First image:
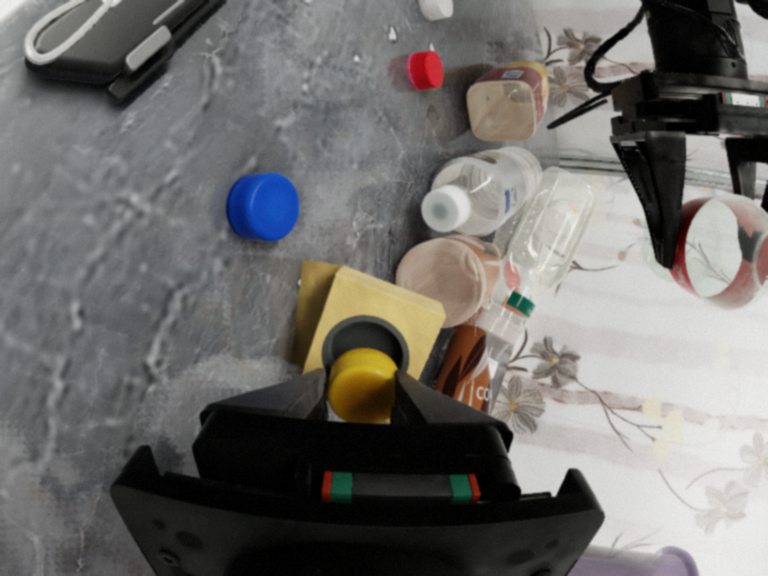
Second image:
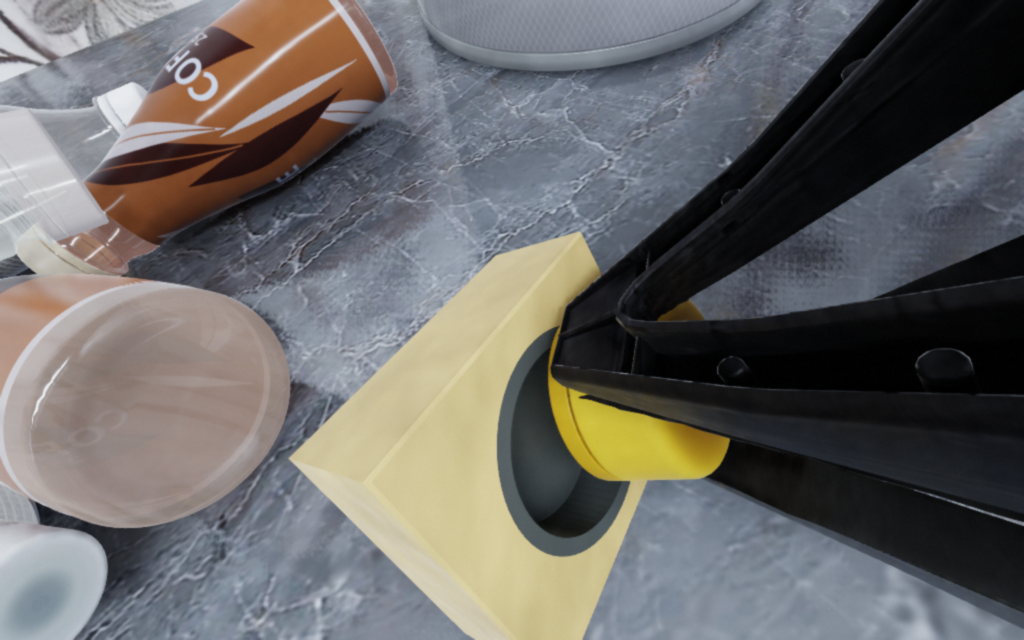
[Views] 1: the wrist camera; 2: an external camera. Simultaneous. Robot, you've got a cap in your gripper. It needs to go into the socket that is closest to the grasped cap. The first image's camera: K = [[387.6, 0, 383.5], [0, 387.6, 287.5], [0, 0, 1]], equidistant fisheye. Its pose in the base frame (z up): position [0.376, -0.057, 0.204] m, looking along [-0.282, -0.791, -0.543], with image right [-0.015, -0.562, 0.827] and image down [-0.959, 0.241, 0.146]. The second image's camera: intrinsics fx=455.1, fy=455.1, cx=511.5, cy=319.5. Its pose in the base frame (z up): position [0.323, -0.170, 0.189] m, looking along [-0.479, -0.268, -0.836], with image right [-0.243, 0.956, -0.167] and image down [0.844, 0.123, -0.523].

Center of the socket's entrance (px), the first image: (365, 357)
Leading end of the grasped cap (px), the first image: (364, 378)
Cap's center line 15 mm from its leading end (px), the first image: (364, 397)
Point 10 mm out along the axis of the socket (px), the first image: (362, 366)
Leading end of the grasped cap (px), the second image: (604, 390)
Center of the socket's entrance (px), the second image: (578, 435)
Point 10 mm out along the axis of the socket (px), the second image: (628, 440)
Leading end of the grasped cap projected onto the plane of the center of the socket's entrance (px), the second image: (590, 390)
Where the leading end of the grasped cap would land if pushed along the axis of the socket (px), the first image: (365, 375)
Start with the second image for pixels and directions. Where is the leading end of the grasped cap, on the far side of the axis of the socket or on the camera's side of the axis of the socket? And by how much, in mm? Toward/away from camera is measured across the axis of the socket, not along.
Far side, 3.2 mm
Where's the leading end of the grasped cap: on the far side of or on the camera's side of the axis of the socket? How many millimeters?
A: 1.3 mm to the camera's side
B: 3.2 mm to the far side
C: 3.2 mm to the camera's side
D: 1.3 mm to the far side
B
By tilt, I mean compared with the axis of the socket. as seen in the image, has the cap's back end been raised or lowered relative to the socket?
it's been raised.
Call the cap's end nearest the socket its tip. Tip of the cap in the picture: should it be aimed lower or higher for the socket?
higher
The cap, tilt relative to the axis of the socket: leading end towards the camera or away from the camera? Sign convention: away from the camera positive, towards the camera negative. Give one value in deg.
1
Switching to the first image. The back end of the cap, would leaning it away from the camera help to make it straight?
No
